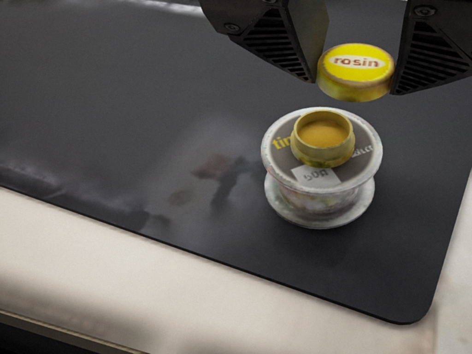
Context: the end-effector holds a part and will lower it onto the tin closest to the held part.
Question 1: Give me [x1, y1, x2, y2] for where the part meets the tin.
[250, 10, 420, 180]
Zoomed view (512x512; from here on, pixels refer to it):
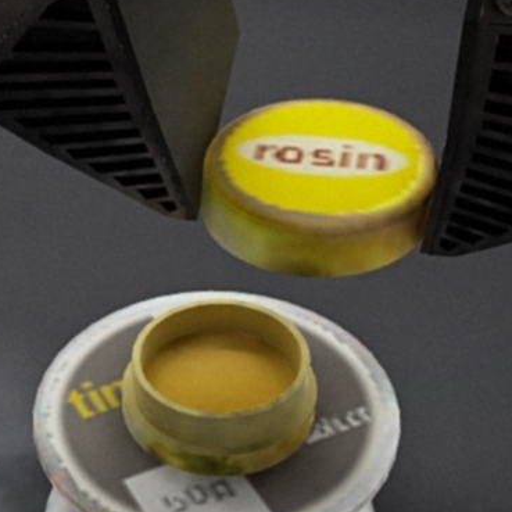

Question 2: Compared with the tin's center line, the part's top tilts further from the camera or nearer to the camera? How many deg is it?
1° further

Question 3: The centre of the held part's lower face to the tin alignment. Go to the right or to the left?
Left

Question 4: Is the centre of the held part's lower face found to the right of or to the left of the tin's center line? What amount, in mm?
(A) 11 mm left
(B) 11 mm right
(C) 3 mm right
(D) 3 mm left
B

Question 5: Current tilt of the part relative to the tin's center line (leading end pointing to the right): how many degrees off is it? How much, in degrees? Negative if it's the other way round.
-1

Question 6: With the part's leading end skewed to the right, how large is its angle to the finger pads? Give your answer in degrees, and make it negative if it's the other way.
0
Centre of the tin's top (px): (220, 355)
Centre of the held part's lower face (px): (313, 207)
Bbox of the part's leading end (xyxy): [201, 144, 428, 277]
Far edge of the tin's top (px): (226, 297)
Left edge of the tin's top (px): (131, 350)
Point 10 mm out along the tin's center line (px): (222, 305)
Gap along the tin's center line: 27 mm
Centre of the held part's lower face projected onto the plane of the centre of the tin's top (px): (296, 356)
